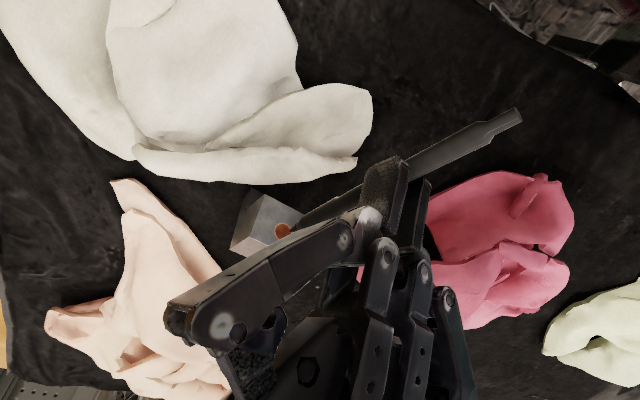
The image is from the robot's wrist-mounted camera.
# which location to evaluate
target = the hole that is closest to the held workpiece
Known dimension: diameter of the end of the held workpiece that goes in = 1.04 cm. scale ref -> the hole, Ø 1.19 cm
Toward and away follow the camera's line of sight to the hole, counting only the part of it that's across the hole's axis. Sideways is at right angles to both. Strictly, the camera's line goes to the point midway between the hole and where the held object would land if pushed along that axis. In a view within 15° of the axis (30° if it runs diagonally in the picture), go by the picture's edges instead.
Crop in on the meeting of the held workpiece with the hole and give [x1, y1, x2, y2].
[240, 190, 340, 290]
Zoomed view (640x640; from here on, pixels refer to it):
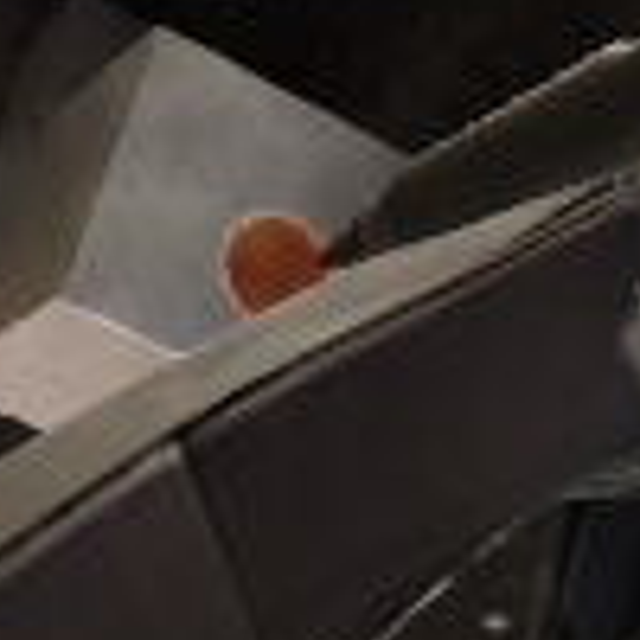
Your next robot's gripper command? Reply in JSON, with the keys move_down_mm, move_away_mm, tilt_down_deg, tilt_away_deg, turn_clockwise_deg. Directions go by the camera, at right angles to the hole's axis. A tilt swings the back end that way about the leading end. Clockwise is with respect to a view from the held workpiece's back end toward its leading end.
{"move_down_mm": -1.8, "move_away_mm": -0.3, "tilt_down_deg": -1, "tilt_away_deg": -7, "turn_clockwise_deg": 0}
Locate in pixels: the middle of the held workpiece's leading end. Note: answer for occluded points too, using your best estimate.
(323, 263)
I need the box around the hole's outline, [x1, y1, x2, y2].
[225, 216, 325, 324]
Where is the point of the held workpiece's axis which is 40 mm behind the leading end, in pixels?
(574, 134)
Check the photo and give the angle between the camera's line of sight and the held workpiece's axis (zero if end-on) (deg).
40°
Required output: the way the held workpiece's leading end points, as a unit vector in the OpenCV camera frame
[-0.63, 0.36, 0.68]
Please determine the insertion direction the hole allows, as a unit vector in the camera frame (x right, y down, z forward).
[-0.54, 0.34, 0.77]
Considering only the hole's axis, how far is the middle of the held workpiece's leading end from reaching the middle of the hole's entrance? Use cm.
0.84 cm
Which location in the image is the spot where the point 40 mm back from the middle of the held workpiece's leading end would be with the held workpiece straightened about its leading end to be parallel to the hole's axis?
(535, 145)
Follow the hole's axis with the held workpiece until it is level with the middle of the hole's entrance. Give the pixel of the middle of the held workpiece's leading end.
(286, 283)
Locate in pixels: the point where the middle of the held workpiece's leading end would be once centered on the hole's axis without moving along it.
(313, 248)
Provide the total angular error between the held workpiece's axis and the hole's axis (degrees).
7°
